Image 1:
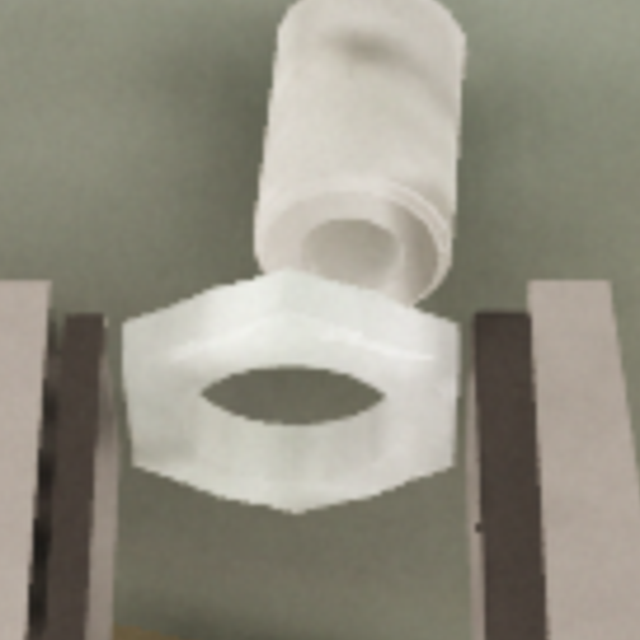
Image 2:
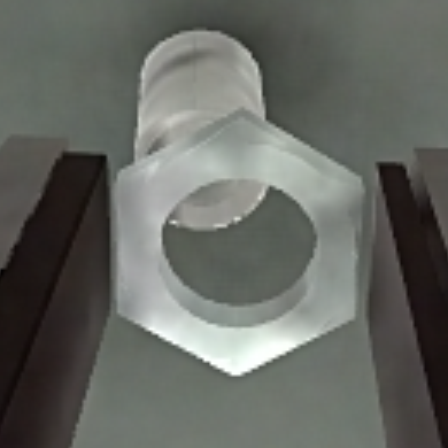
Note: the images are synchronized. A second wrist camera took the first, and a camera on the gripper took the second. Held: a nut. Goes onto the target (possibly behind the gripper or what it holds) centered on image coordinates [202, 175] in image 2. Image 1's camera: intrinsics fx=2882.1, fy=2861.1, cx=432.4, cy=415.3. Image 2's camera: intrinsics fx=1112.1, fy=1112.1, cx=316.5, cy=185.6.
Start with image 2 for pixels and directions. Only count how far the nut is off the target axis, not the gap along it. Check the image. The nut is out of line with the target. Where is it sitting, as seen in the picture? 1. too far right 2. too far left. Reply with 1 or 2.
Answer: 1
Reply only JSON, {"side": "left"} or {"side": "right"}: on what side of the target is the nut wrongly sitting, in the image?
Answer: {"side": "right"}
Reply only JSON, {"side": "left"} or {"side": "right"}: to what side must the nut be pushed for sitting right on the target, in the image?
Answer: {"side": "left"}
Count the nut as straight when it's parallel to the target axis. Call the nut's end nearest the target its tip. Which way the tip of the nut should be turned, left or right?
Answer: It should be turned to the left.
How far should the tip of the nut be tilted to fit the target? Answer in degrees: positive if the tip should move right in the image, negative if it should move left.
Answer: -3°
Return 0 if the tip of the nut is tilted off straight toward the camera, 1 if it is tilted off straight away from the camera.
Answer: 1
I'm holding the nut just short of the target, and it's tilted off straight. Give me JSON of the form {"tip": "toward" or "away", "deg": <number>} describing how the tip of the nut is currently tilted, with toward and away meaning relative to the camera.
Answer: {"tip": "away", "deg": 10}
